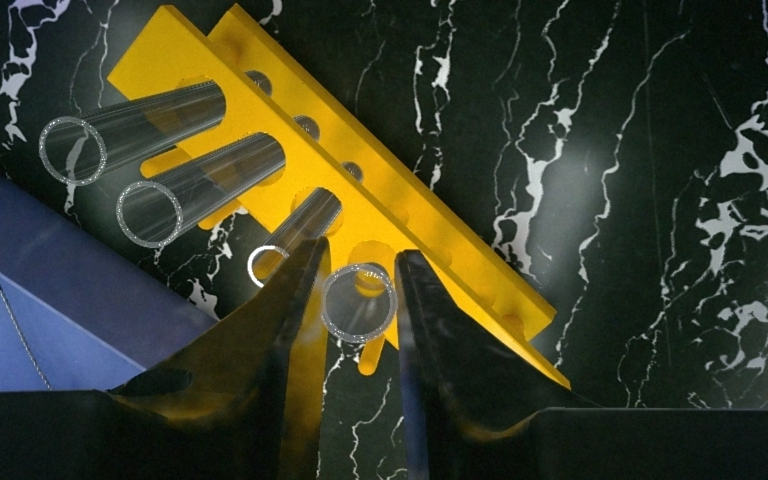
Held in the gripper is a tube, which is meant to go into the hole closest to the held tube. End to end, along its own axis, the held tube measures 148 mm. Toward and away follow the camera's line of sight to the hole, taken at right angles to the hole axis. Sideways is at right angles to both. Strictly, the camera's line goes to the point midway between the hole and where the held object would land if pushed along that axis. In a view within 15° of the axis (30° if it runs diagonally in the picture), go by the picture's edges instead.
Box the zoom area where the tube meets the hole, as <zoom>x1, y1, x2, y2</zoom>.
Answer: <zoom>280, 210, 480, 410</zoom>
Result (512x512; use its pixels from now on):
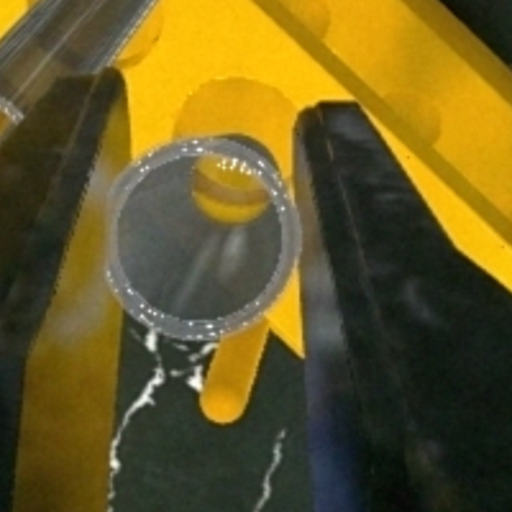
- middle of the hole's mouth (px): (238, 142)
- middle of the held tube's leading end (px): (233, 180)
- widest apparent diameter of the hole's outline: 136 px
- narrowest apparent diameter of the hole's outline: 126 px
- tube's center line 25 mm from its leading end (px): (230, 185)
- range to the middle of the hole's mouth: 28.2 cm
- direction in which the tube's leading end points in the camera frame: [0.00, 0.03, 1.00]
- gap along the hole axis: 3 mm
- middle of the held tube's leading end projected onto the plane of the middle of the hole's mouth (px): (236, 172)
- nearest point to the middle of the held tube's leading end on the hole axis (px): (235, 150)
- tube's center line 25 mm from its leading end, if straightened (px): (208, 239)

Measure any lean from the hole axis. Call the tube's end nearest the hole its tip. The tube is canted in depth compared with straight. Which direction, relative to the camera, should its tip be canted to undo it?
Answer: Toward the camera

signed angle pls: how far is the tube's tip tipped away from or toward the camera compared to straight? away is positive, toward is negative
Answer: +20°

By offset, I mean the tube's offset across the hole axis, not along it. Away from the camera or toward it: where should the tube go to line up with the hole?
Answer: Toward it

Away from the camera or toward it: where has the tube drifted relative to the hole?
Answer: Away from it
